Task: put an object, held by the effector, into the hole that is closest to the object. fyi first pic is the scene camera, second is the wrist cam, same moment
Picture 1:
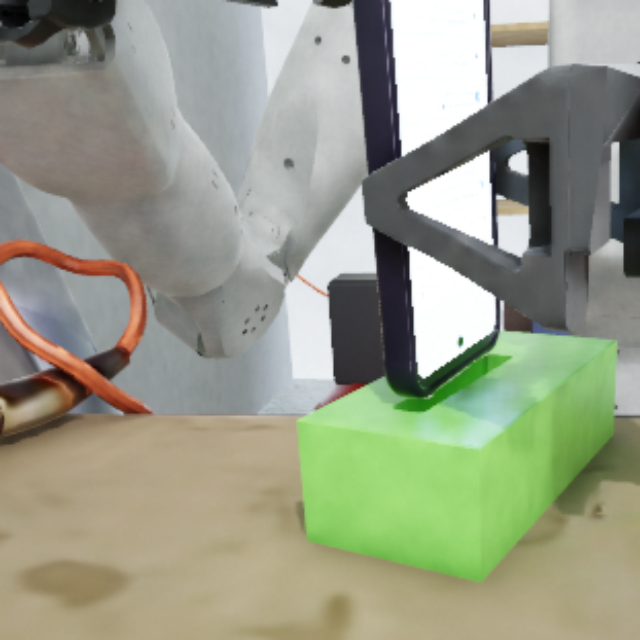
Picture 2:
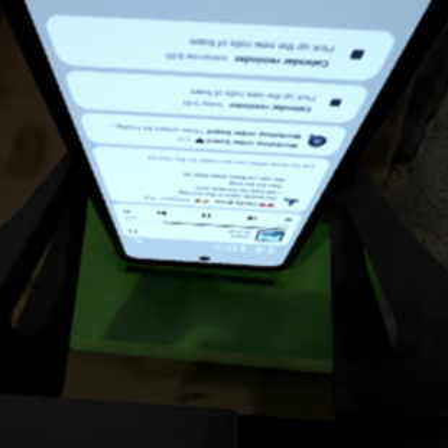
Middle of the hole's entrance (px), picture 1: [458, 380]
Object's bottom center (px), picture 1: [450, 372]
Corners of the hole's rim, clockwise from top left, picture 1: [388, 408], [486, 353], [514, 356], [422, 413]
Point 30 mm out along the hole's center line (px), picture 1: [456, 303]
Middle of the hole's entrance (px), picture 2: [203, 266]
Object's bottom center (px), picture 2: [204, 258]
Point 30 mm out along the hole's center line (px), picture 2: [209, 242]
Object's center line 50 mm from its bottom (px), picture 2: [207, 209]
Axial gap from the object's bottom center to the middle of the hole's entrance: 2.6 mm
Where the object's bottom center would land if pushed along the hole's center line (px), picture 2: [203, 260]
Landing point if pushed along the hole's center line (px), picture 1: [450, 379]
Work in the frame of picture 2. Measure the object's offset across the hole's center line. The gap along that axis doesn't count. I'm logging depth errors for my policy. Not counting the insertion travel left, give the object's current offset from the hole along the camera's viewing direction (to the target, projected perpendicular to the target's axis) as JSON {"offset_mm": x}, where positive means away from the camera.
{"offset_mm": 3.0}
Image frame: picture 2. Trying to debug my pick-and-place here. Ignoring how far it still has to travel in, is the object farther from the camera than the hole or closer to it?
Farther
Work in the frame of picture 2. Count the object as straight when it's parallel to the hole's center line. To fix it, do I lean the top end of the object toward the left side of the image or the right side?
Right side
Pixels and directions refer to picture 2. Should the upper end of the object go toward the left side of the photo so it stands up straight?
No
